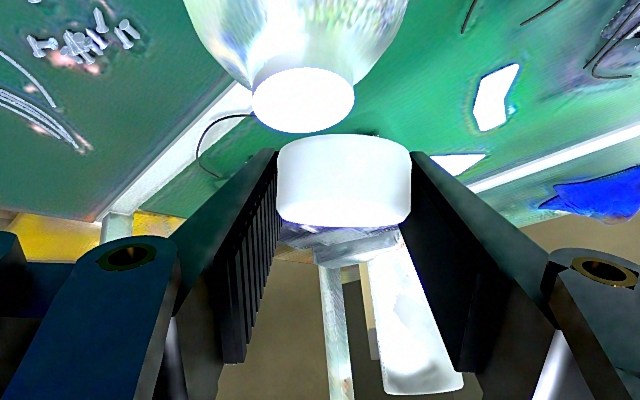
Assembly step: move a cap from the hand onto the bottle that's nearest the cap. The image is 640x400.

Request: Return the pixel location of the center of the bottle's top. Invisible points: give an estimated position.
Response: [303, 104]
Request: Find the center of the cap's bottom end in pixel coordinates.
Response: [343, 157]
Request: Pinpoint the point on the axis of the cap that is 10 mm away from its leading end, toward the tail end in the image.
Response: [342, 193]
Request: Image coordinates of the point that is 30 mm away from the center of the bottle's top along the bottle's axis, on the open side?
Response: [311, 197]
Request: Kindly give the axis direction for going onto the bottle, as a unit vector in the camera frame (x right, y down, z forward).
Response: [-0.09, -0.92, 0.39]
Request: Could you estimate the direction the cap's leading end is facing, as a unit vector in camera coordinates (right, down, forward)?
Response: [0.03, -0.98, 0.19]
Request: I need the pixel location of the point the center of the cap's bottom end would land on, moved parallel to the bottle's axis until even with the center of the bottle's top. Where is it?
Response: [336, 100]
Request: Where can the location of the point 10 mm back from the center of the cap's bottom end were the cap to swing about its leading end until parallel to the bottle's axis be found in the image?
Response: [347, 191]
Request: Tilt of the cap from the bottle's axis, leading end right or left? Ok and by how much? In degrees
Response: 8 deg right
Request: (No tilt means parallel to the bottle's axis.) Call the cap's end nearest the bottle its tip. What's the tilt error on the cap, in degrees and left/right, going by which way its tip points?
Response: 8° right
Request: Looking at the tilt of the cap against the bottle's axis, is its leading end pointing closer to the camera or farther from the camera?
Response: Closer
